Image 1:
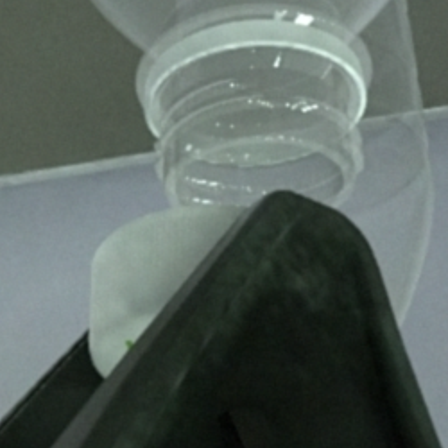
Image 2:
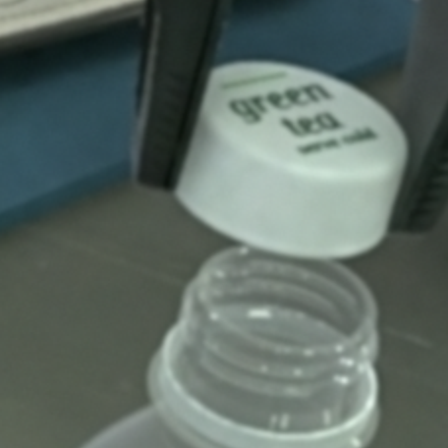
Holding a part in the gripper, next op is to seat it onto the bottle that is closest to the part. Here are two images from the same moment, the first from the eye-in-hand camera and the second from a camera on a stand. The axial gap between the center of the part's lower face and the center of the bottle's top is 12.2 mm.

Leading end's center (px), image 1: [212, 273]
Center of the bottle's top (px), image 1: [258, 188]
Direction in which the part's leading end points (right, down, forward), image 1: [0.05, -0.81, 0.59]
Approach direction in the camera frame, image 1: [0.03, -0.87, 0.49]
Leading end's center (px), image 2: [276, 196]
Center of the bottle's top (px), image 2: [287, 296]
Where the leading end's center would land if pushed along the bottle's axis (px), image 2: [259, 270]
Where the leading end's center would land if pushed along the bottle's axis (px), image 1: [210, 188]
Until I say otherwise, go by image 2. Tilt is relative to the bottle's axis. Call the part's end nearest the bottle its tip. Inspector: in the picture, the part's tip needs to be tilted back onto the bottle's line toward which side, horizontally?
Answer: Right
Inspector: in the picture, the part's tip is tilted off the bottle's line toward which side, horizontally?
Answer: Left
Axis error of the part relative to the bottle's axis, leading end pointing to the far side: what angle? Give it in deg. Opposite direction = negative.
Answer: -5
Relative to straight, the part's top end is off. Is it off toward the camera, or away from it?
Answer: away
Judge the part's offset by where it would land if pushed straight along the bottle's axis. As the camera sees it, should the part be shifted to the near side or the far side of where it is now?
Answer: the near side
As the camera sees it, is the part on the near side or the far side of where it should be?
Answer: the far side
